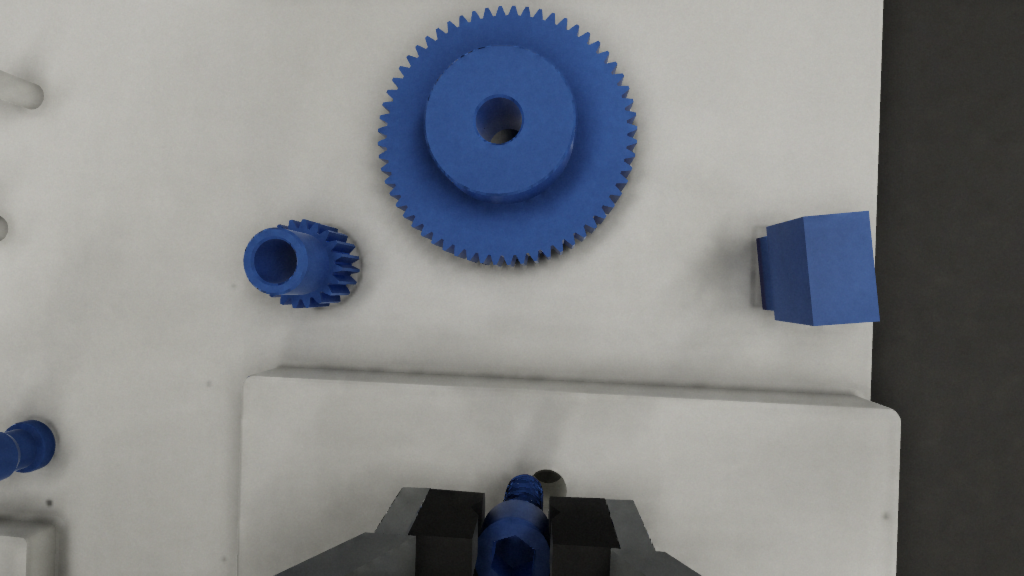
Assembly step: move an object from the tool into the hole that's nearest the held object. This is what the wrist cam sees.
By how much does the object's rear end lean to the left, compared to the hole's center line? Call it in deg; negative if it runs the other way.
0

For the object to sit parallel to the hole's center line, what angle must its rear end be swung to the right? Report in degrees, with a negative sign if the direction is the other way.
0

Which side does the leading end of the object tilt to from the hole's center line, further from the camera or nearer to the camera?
further

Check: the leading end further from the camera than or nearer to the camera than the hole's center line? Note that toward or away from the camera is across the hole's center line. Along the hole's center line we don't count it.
nearer
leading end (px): [524, 492]
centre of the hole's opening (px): [546, 489]
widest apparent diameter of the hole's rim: 40 px
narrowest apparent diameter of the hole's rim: 38 px
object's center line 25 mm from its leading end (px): [514, 547]
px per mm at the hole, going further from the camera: 4.3

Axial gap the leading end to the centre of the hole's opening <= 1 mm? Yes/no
no
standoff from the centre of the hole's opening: 0.4 cm
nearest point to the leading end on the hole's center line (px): [546, 498]
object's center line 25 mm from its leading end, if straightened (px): [514, 557]
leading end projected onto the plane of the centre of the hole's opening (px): [526, 483]
